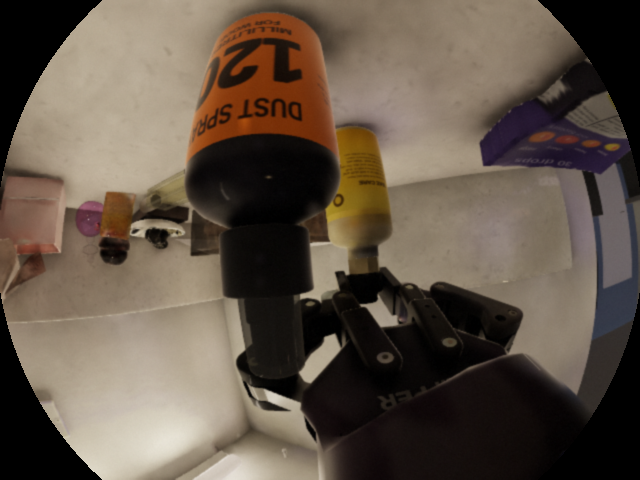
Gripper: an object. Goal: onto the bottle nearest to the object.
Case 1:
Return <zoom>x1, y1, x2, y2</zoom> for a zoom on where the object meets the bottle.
<zoom>310, 220, 410, 320</zoom>
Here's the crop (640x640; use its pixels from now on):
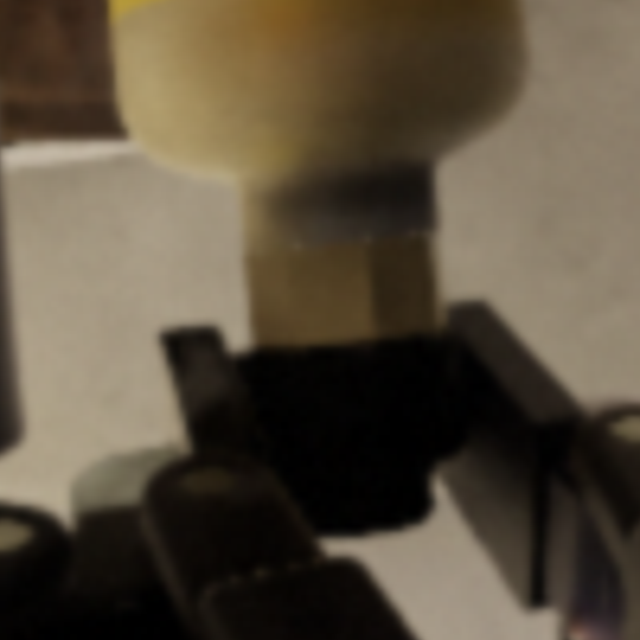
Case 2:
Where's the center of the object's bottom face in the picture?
[336, 343]
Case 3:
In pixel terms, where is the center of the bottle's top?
[351, 336]
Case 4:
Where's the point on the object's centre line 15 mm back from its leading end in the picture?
[348, 475]
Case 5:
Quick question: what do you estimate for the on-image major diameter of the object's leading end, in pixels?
243 px
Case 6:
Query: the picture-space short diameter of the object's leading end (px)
14 px
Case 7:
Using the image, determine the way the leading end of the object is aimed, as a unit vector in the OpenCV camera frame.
[-0.09, -0.99, 0.11]
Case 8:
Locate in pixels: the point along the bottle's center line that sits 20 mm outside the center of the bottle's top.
[366, 513]
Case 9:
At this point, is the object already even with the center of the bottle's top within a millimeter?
Yes
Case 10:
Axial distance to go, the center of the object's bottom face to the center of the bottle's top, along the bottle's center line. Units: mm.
0.8 mm
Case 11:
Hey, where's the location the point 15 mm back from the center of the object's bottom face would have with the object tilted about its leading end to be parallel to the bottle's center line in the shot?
[348, 474]
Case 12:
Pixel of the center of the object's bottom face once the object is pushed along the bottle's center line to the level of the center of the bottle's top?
[336, 336]
